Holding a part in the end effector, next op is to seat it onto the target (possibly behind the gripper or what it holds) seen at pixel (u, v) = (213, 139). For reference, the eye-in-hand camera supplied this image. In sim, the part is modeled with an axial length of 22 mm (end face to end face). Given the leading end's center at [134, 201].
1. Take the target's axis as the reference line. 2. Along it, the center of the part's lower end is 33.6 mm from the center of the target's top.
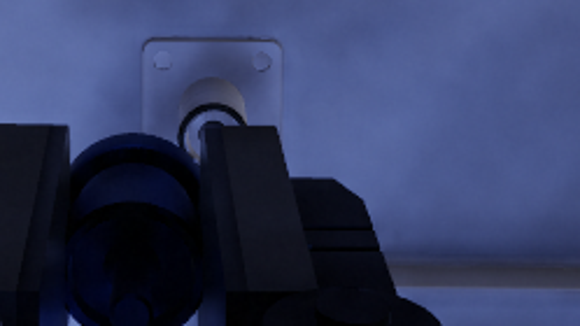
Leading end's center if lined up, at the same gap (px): [218, 224]
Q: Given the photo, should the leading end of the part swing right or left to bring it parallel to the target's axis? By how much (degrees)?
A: Right, 1°
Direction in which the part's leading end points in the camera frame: [0.00, -0.21, 0.98]
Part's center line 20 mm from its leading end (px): [130, 300]
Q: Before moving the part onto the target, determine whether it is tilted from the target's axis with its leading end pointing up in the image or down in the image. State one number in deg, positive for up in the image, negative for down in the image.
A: 8
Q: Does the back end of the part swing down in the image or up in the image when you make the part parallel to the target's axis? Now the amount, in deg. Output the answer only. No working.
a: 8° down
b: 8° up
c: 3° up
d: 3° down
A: b
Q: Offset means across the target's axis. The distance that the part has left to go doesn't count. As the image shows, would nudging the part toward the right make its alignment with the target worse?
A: No
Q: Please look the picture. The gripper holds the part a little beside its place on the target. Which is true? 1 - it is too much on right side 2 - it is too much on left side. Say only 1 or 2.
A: 2
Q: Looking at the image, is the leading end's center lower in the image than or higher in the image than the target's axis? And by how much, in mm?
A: Higher, 2.3 mm
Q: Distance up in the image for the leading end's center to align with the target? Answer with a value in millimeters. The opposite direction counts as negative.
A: -2.3
